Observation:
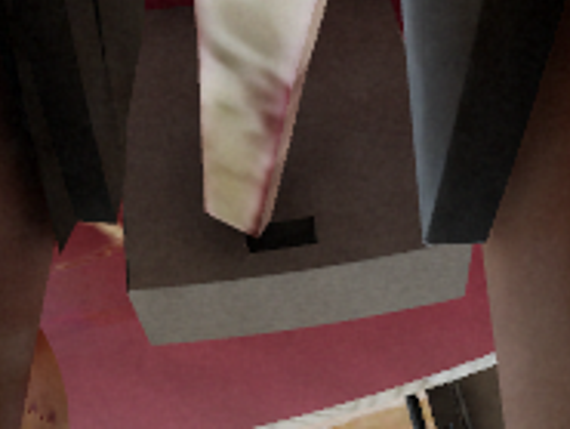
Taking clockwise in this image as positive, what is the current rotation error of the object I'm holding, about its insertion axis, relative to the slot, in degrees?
+37.7°
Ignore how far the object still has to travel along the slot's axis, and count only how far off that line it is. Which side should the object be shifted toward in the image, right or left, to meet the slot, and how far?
Right, 5.8 mm
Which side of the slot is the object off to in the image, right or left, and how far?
Left, 5.8 mm
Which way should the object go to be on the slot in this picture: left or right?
right
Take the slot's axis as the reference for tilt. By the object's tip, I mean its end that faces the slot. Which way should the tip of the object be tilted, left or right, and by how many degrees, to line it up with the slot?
Right, 5.8 degrees
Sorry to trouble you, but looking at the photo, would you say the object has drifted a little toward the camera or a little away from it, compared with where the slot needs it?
away
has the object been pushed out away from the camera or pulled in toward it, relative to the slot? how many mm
pushed out away from the camera, 1.7 mm
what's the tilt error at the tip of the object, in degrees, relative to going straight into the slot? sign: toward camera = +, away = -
-9.0°
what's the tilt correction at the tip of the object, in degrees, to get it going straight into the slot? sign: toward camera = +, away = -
+9.0°
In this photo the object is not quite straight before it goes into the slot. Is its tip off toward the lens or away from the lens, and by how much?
Away from the lens, 9.0°
